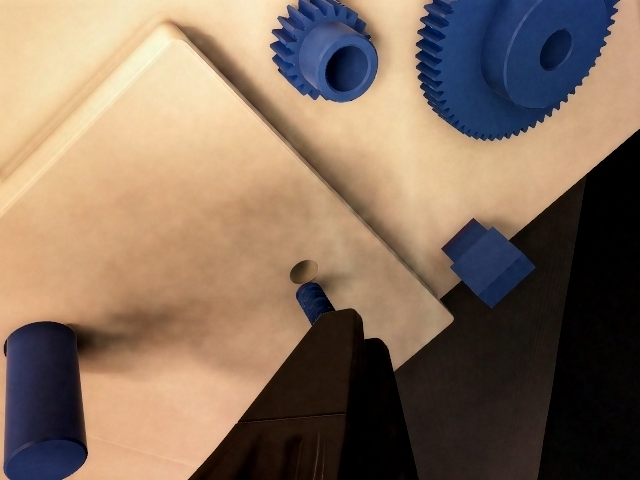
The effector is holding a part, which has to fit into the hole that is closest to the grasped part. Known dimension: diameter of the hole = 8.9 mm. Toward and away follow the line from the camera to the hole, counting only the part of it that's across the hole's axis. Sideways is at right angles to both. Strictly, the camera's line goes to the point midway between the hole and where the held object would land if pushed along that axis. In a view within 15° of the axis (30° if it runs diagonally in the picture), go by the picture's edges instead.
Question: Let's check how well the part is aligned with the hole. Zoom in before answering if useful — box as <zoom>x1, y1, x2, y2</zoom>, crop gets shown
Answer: <zoom>240, 240, 340, 340</zoom>
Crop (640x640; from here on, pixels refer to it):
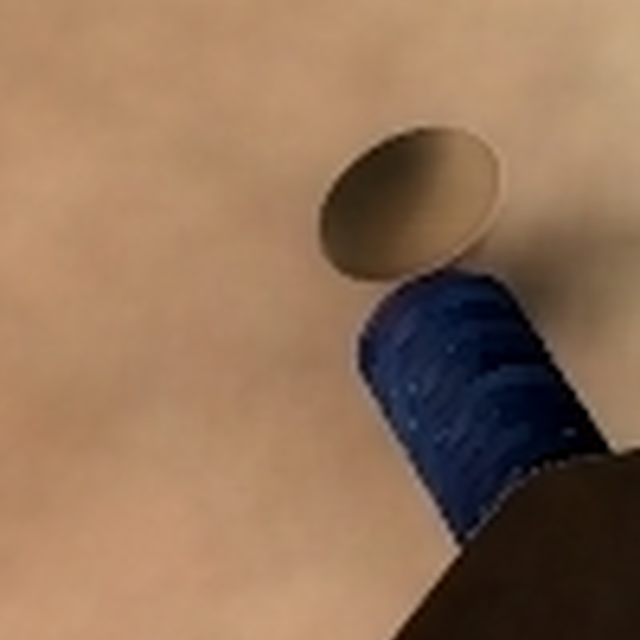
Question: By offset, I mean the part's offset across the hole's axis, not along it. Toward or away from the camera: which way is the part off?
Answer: Away from the camera
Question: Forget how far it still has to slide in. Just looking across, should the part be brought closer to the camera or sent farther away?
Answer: closer
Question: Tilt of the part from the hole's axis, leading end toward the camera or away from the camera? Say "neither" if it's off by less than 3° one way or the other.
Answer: away
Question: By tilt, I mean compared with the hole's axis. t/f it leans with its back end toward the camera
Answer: true
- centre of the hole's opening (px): [412, 207]
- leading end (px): [436, 334]
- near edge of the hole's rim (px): [376, 148]
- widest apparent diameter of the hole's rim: 194 px
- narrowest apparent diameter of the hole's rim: 134 px
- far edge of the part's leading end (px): [469, 389]
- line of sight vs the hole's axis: 46°
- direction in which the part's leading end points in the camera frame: [-0.36, -0.49, 0.80]
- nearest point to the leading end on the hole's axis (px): [427, 233]
